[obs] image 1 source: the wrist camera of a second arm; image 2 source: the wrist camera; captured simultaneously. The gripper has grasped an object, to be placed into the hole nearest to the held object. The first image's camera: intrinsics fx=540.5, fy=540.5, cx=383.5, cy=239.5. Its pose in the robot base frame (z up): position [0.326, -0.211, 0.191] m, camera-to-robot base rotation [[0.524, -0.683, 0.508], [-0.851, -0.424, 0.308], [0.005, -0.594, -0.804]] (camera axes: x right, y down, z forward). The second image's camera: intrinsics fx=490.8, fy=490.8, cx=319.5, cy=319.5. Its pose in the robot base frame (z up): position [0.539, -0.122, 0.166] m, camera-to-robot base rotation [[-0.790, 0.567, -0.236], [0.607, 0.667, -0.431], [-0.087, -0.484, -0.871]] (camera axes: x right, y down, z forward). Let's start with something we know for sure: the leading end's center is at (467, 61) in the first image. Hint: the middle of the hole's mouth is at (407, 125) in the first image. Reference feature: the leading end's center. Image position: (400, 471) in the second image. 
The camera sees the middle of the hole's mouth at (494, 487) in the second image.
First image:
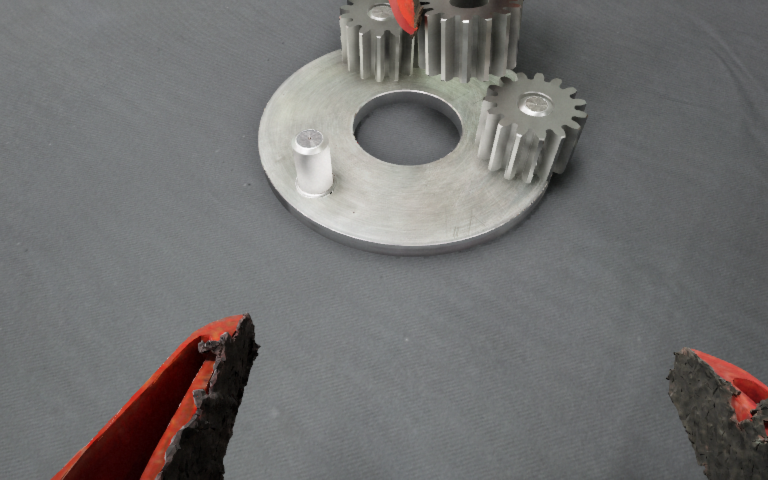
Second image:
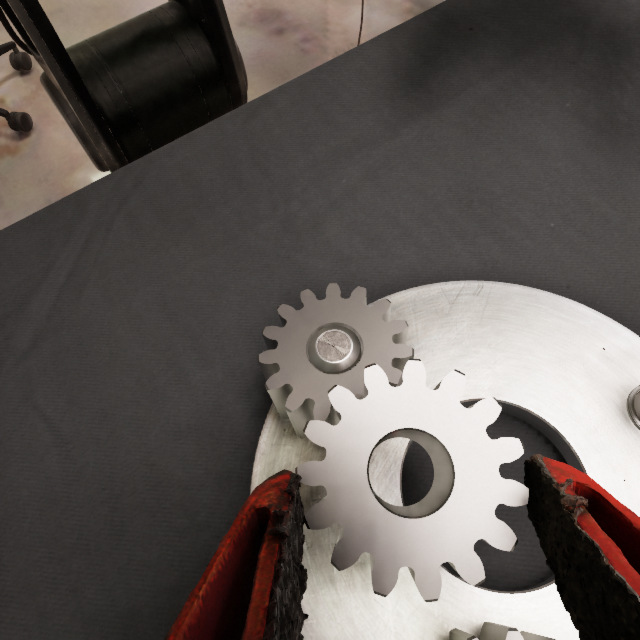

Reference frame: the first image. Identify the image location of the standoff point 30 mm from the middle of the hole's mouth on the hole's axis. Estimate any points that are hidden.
(410, 70)

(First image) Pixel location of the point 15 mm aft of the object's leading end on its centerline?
(468, 26)

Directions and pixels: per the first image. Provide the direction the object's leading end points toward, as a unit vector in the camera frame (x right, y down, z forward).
[0.07, 0.74, 0.67]

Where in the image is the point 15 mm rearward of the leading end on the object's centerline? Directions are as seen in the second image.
(405, 471)

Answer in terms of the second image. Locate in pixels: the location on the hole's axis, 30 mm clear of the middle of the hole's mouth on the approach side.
(524, 461)

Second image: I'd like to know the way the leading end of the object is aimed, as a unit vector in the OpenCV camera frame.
[0.08, 0.29, 0.95]

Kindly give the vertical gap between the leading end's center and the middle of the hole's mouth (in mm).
27.2

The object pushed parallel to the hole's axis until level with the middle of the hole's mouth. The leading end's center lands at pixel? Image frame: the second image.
(395, 492)

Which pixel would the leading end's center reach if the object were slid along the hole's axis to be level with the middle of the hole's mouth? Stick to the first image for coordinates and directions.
(459, 110)

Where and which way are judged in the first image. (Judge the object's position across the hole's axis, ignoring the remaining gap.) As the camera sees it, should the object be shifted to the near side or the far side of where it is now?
the near side

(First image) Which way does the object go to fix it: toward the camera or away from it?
Toward the camera, 13.6 mm.

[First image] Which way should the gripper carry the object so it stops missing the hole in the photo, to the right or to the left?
It should carry it to the left.

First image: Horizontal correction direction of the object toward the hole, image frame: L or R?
L

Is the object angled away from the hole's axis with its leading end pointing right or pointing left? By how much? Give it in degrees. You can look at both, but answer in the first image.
6 degrees right

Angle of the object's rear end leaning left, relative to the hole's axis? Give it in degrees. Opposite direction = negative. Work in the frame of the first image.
6

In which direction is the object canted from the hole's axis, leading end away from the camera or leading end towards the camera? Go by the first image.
towards

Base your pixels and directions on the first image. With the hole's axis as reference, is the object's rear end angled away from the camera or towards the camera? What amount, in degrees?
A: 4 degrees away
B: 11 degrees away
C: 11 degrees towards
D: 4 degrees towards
B

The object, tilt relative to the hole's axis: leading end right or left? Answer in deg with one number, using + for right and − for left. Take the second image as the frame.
0
